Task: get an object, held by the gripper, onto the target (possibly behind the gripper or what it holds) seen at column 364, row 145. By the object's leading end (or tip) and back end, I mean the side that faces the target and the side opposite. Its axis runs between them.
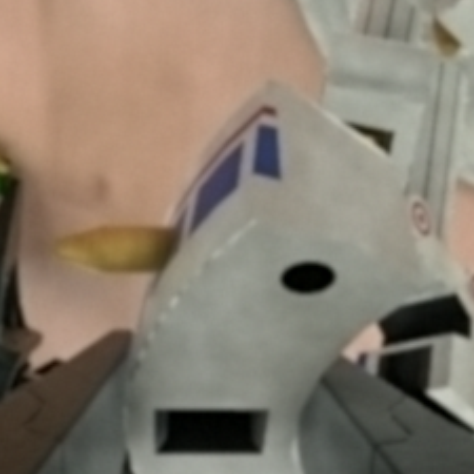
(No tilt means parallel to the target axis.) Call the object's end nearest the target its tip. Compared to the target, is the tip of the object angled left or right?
Left.
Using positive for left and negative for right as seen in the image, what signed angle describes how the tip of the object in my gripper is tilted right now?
15.2°
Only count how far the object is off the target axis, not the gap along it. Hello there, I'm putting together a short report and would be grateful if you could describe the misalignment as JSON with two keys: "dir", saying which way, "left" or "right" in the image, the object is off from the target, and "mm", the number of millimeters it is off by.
{"dir": "left", "mm": 14.3}
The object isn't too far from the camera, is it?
Yes, it is.
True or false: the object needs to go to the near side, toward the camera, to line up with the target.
True
